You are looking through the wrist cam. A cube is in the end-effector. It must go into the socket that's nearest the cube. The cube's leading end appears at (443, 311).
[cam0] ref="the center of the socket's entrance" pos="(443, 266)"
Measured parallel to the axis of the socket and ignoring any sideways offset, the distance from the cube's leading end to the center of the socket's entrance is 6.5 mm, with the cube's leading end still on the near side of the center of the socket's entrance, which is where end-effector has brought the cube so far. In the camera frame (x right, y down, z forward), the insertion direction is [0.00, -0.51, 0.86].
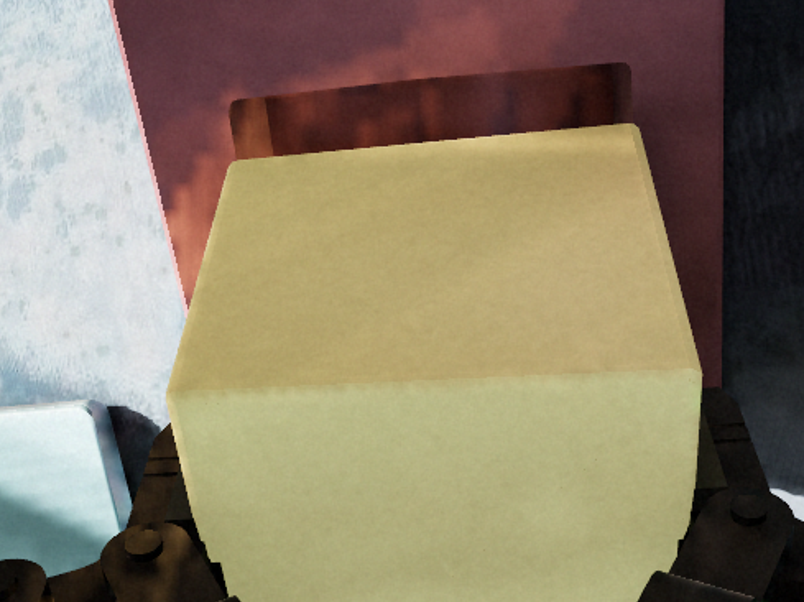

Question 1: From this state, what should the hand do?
Swing the cube's rear end 5° closer to the camera, pivoting on its leading end. Shift the cube 6 mm closer to the camera. Then push it straight in.

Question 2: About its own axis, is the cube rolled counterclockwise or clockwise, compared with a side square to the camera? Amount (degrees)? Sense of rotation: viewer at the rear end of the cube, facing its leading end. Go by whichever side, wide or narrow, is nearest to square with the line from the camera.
3° counterclockwise
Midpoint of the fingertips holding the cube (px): (447, 420)
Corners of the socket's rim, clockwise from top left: (214, 99), (630, 58), (642, 410), (286, 440)
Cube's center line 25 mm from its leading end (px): (445, 391)
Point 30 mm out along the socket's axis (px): (440, 344)
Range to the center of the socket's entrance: 24.0 cm
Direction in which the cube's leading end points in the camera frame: [-0.03, -0.59, 0.81]
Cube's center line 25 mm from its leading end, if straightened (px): (441, 380)
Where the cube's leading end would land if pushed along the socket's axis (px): (443, 295)
